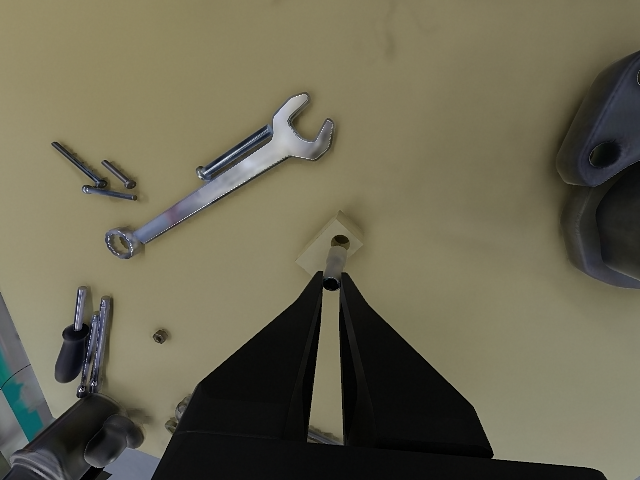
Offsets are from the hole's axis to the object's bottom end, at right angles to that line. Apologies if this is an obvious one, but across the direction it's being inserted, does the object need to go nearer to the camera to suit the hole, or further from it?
nearer
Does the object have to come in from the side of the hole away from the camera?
Yes
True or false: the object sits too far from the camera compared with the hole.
True
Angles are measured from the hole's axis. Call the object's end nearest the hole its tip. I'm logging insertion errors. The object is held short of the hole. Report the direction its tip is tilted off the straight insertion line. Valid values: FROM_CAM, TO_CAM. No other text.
TO_CAM
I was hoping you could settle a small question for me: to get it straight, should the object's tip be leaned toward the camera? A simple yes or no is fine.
No
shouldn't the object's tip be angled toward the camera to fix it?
no
